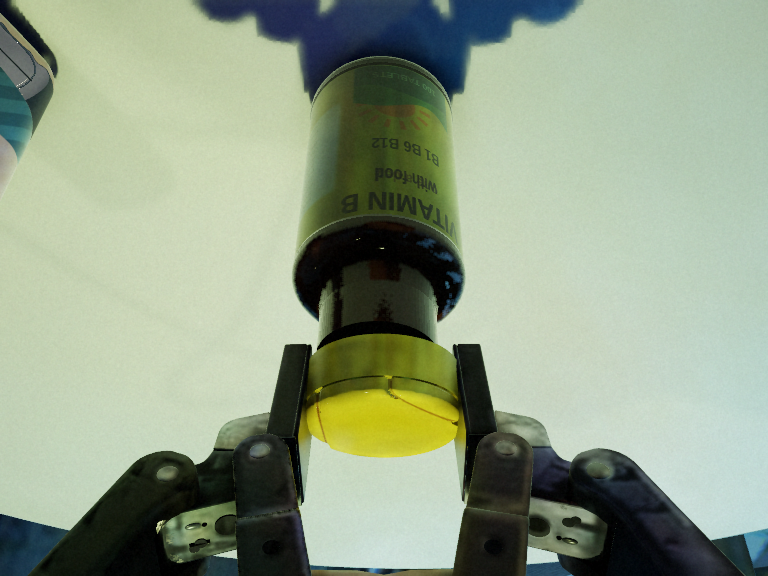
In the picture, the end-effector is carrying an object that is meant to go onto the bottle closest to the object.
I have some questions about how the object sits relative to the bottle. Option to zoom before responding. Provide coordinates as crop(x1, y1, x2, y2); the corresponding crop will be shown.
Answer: crop(210, 230, 490, 510)
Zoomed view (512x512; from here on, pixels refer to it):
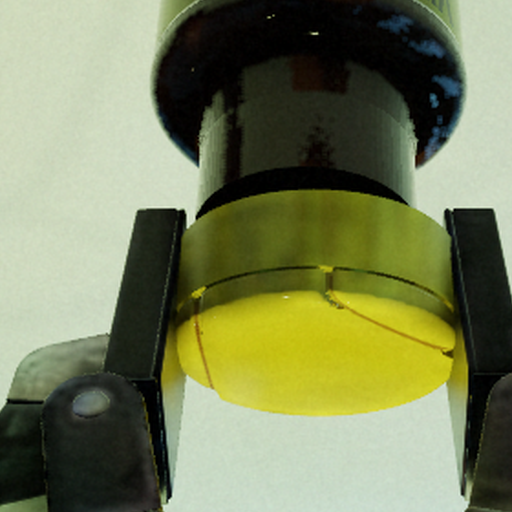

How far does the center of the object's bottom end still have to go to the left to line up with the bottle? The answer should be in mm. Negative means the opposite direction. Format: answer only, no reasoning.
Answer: 1.5

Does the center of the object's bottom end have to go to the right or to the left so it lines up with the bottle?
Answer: left
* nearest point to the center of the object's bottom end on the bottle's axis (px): [305, 252]
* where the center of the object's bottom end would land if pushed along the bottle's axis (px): [316, 238]

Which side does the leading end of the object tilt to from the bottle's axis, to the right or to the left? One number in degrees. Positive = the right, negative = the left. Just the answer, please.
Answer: 0

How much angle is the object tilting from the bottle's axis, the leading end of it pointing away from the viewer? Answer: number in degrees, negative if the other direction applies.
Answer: -6

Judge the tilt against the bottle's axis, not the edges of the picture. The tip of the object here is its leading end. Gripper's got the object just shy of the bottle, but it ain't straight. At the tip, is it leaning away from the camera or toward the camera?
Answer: Toward
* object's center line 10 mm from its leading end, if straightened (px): [315, 318]
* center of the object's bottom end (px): [316, 257]
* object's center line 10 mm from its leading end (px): [316, 322]
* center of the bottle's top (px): [306, 233]
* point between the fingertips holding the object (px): [314, 260]
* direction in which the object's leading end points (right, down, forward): [0.01, -0.84, 0.55]

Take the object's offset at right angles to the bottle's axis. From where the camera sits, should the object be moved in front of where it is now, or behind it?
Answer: in front
